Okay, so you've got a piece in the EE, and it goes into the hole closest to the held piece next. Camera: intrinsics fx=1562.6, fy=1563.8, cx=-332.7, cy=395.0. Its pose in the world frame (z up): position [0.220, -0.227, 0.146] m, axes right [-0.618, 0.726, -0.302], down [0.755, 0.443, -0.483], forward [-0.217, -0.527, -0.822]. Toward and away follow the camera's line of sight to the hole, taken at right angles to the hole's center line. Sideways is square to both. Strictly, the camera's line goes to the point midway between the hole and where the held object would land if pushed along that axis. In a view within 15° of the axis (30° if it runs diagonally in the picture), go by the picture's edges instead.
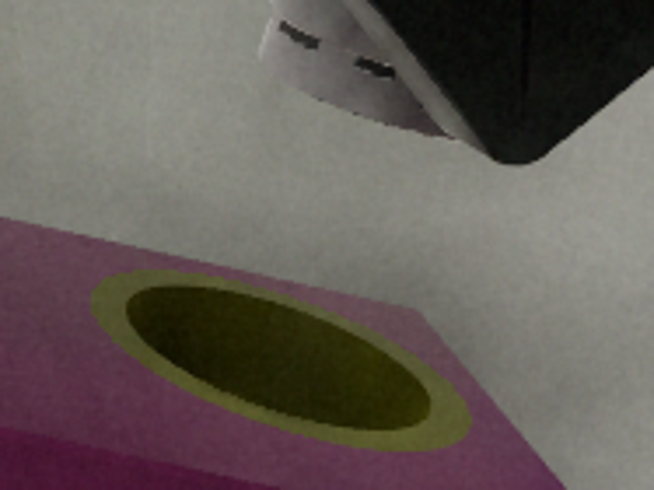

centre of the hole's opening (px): [275, 352]
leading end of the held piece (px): [402, 95]
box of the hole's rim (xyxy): [126, 285, 430, 429]
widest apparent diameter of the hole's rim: 322 px
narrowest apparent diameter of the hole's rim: 103 px
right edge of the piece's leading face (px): [556, 140]
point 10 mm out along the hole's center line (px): [326, 231]
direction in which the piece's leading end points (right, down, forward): [-0.18, 0.86, 0.48]
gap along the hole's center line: 20.2 mm
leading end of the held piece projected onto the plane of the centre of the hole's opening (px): [295, 344]

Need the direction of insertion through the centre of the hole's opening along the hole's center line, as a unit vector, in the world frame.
[0.68, 0.00, -0.74]

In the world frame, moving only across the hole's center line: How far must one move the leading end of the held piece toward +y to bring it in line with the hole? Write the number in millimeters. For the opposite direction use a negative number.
-0.3

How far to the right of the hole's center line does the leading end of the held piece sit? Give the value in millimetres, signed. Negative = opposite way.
1.1

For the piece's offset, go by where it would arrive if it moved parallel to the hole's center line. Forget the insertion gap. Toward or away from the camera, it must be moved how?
Toward the camera

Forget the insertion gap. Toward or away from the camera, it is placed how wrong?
Too far away from the camera

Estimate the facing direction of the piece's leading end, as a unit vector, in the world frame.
[0.66, 0.00, -0.75]
